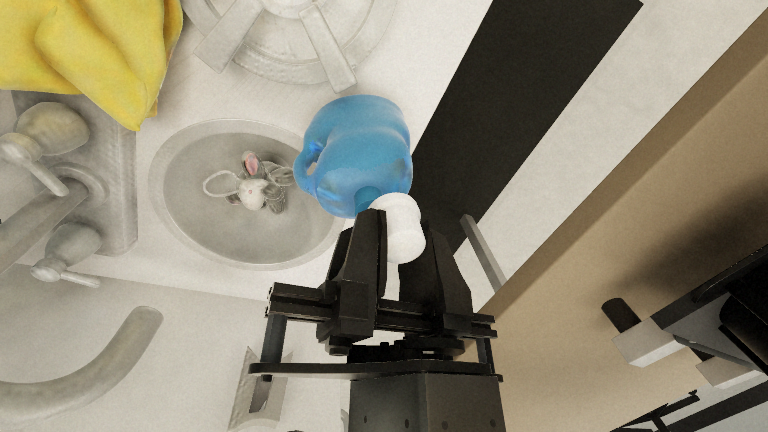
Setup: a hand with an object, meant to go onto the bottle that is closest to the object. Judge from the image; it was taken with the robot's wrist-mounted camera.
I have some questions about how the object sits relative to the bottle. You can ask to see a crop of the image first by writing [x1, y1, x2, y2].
[330, 180, 450, 300]
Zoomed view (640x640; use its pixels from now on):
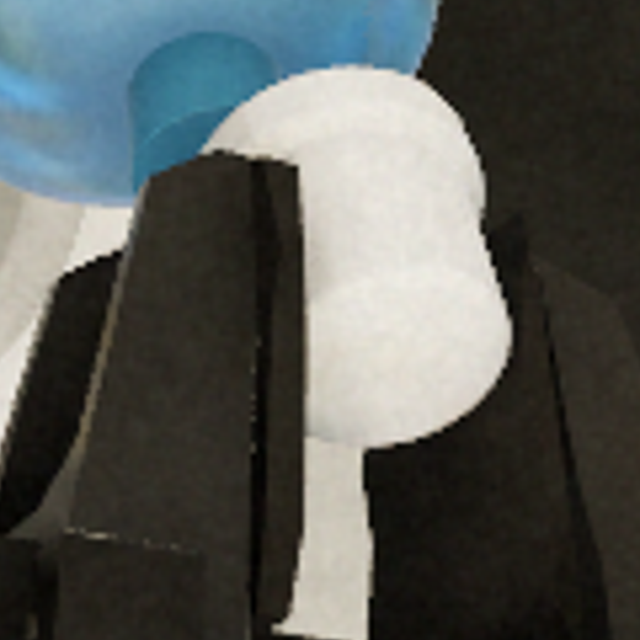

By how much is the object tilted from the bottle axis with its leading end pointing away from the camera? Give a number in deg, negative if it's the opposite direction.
-2.5

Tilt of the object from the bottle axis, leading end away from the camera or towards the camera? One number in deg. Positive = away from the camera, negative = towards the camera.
-2.5

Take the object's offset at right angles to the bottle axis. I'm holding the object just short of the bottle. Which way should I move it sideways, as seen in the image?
Left.

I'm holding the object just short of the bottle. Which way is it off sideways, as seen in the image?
Right.
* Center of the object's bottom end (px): (330, 180)
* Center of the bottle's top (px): (217, 177)
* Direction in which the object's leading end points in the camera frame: [-0.19, -0.63, 0.75]
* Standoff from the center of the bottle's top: 2 mm
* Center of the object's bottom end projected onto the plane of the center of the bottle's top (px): (326, 164)
